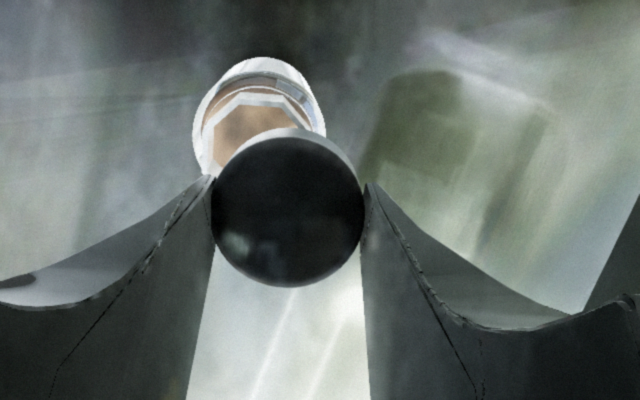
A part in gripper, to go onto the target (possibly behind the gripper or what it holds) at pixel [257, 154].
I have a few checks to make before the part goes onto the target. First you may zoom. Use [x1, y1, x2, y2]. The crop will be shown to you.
[130, 10, 420, 300]
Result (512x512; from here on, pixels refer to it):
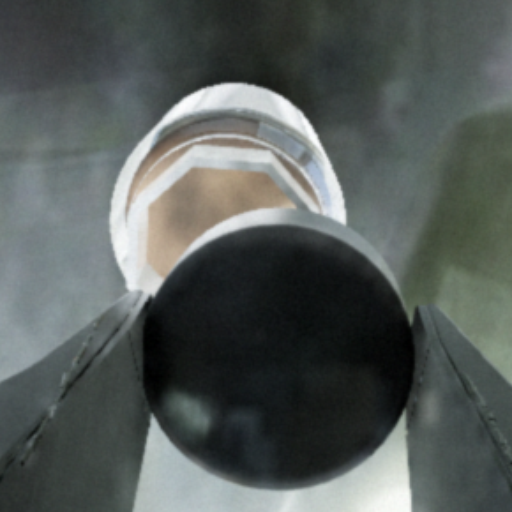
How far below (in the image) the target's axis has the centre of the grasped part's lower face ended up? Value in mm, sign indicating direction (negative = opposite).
+9.9
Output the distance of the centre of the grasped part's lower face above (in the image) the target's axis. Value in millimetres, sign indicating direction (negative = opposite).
-9.9
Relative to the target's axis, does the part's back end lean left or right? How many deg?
Left, 4°
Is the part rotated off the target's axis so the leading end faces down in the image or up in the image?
Down
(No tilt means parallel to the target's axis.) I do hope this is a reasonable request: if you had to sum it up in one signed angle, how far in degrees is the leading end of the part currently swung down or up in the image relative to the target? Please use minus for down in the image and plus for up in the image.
-4°
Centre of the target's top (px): (224, 254)
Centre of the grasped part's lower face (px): (282, 332)
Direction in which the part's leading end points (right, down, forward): [-0.01, -0.22, 0.97]
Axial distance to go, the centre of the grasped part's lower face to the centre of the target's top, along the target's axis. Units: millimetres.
Hard to tell from nearly end-on: about 0 to 17 mm. A look from the side would help.
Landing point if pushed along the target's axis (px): (280, 316)
